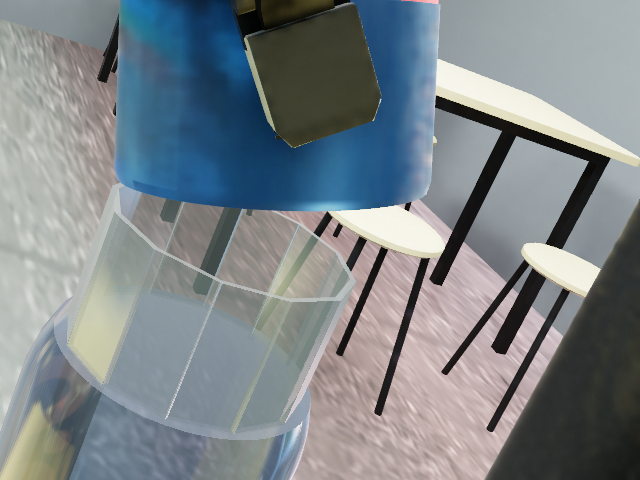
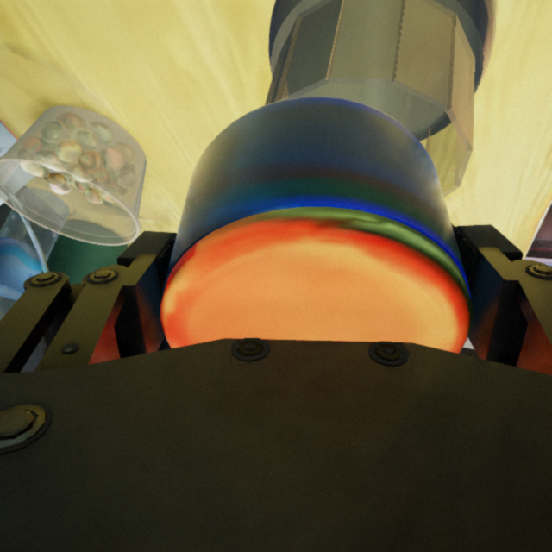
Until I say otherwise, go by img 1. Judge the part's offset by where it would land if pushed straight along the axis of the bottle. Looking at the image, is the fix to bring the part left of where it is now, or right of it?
The fix is to bring it left.
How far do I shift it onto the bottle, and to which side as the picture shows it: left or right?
2.8 mm to the left
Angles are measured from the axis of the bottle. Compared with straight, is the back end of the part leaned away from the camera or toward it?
Away from the camera
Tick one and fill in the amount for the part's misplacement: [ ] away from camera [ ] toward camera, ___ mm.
Toward camera, 9.5 mm
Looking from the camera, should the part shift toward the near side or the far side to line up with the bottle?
Far side
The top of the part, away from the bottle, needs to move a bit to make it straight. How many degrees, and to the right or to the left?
20° to the right
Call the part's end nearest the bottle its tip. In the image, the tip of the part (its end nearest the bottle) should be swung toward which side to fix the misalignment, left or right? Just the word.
left
